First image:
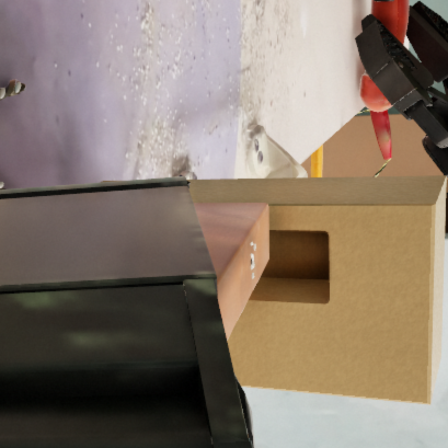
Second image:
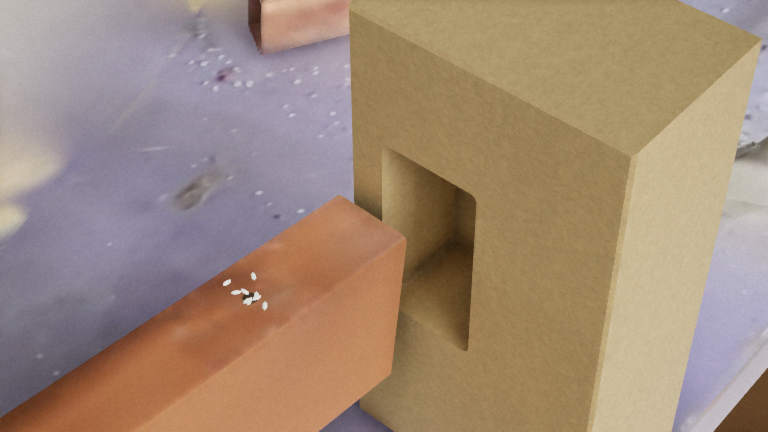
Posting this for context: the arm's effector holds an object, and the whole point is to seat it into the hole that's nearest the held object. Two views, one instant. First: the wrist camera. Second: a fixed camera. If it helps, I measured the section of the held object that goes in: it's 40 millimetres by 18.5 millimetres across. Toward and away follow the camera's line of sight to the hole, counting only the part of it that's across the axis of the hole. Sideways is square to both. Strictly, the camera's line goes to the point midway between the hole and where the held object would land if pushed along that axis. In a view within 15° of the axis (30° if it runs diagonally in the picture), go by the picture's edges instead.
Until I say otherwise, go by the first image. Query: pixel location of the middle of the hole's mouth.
[255, 265]
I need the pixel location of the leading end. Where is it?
[202, 232]
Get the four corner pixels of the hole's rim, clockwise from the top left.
[184, 229], [328, 230], [329, 304], [188, 297]
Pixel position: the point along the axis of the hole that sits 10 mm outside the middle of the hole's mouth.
[246, 275]
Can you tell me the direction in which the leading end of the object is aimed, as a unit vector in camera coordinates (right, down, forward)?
[0.37, -0.31, 0.88]
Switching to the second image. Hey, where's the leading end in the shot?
[364, 287]
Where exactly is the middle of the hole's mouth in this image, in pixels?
[426, 252]
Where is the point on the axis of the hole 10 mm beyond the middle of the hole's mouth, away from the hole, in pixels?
[393, 280]
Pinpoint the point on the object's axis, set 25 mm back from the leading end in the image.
[279, 349]
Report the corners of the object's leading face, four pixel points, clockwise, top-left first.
[337, 192], [407, 237], [390, 376], [327, 331]
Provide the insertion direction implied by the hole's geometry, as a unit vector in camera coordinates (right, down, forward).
[0.65, -0.54, 0.53]
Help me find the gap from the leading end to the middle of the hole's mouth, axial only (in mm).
5
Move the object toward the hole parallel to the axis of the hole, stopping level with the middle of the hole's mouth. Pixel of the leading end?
[381, 273]
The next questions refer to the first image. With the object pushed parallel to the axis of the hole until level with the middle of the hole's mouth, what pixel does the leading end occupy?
[207, 228]
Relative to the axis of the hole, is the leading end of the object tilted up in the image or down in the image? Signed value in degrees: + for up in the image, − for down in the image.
-1
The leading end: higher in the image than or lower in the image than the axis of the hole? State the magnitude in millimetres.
10 mm higher
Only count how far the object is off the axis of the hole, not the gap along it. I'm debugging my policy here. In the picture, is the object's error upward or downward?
Upward
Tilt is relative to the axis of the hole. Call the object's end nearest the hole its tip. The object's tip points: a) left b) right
a
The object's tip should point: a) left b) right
b
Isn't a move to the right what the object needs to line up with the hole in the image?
Yes
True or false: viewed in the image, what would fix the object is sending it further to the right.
True
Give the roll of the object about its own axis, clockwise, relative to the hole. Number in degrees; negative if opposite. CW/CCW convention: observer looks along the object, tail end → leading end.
1
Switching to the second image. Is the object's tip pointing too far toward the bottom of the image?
Yes
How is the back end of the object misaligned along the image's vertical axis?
Tilted up
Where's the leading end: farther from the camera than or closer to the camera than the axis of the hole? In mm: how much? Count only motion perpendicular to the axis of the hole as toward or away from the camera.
19 mm farther
